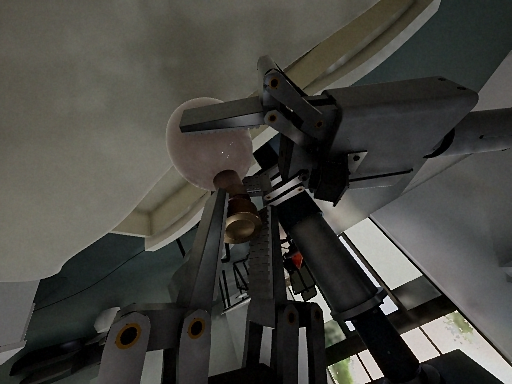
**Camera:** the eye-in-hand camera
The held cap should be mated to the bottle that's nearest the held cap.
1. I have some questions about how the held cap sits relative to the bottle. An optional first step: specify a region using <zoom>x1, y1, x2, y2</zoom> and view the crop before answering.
<zoom>180, 160, 280, 260</zoom>
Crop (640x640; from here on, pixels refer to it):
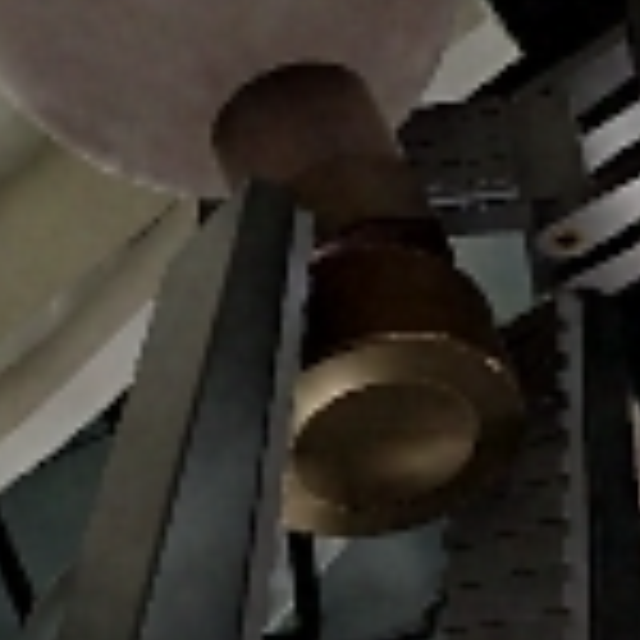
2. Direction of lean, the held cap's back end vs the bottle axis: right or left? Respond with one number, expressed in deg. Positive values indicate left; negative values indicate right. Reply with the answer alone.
7
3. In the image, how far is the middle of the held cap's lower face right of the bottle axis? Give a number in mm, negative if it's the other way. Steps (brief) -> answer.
Leading end at (364, 347), bottle at (363, 282)
Gap along the axis ≈ 9.3 mm
Pushed straight on, it lands at (337, 282)
Its miss has a component of 24.3 px left
Scale that way ≈ 8.73 px/mm
Offset = 24.3 / 8.73 = 2.8 mm
Answer: -2.8
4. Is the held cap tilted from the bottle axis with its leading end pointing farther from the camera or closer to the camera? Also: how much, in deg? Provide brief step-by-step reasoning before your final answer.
If it were straight, the held cap would be seen about 60° from end-on
It's seen about 44° from end-on
Its back end leans 60 - 44 = 16° closer to the camera, so its leading end points farther from the camera
Answer: 16° farther
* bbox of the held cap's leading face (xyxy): [228, 242, 493, 440]
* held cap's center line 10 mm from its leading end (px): (379, 414)
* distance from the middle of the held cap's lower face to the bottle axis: 3.4 mm
